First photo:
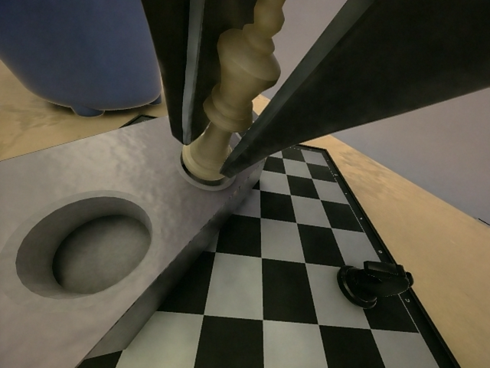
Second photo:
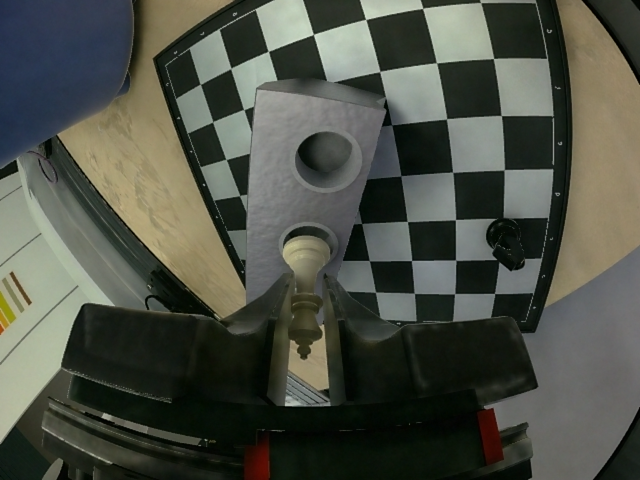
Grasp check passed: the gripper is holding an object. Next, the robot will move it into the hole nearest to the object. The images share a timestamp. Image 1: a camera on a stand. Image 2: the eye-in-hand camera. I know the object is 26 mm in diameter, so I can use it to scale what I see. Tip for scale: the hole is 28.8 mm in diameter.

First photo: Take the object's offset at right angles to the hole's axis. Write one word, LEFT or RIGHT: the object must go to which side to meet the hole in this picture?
RIGHT

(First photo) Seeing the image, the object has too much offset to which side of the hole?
The left

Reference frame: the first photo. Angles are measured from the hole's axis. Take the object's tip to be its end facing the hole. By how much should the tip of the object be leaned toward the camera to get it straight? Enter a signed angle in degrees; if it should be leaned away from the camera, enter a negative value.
10°

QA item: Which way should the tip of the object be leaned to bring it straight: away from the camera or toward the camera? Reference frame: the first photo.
The tip should be leaned 10° toward the camera.

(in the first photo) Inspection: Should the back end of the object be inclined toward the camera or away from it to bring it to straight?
The back end should be inclined 10° away from the camera.

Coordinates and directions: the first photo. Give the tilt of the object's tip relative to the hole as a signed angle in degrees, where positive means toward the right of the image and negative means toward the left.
+2°

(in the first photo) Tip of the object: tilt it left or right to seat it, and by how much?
Left by 2°

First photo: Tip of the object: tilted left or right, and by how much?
Right by 2°
